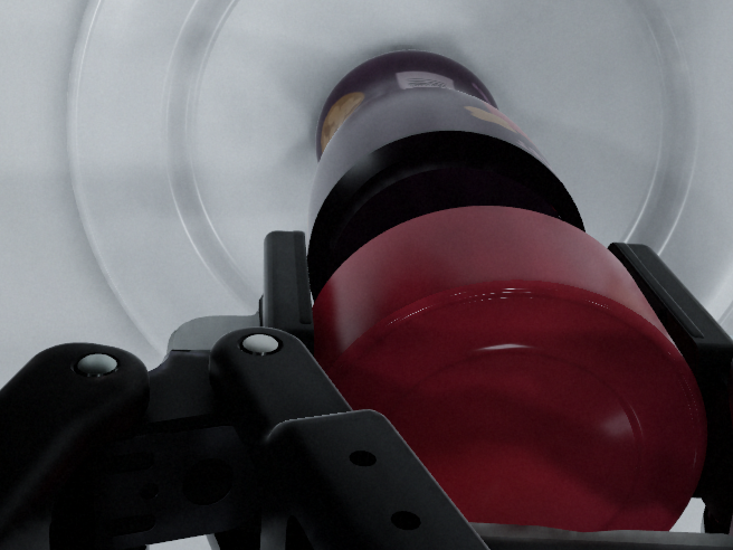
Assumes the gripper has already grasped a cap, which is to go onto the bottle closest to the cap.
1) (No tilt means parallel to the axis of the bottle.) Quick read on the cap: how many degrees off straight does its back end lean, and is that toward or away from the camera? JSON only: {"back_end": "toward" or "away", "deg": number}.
{"back_end": "away", "deg": 9}
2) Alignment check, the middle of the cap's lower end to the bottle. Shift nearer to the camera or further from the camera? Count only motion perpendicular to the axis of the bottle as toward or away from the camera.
nearer
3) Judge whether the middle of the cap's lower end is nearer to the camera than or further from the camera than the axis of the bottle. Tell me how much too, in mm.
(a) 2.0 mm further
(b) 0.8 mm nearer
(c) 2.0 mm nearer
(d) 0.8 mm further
d
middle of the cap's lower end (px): (473, 361)
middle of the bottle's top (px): (453, 289)
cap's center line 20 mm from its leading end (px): (501, 452)
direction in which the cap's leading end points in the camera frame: [0.04, -0.37, 0.93]
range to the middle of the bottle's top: 17.8 cm
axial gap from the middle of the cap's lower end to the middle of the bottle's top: 25.0 mm
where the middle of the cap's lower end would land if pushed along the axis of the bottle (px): (453, 294)
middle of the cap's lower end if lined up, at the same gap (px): (474, 355)
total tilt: 9°
